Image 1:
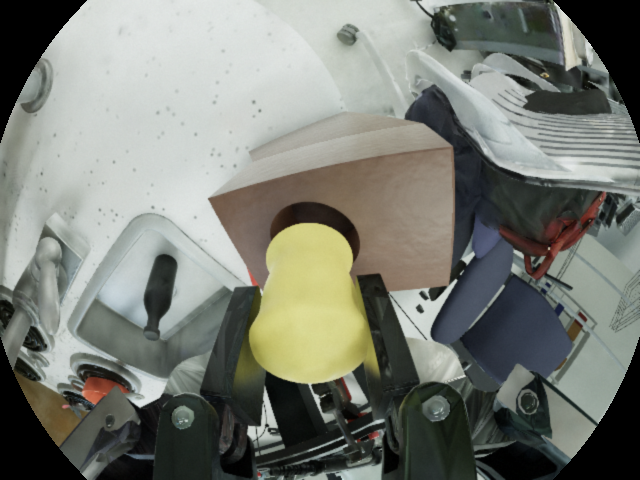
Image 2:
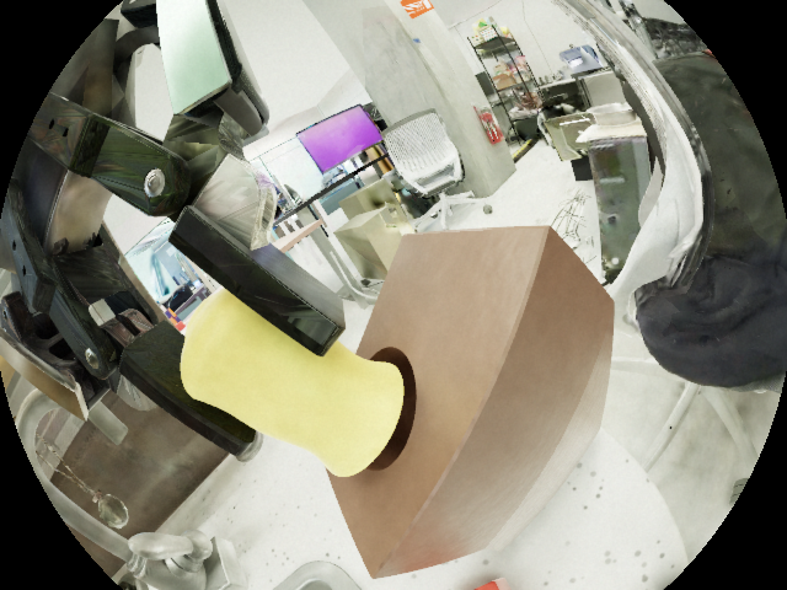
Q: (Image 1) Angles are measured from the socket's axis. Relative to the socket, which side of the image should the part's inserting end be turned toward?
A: Right
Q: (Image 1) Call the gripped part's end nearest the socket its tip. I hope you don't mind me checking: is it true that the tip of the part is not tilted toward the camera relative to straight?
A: Yes
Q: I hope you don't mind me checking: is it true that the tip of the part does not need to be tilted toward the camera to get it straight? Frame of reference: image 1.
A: No
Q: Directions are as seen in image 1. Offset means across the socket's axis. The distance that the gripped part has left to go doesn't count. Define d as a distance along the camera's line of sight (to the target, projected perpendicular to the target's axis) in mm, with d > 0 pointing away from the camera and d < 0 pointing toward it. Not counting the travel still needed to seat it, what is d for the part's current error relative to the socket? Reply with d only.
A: 4.6
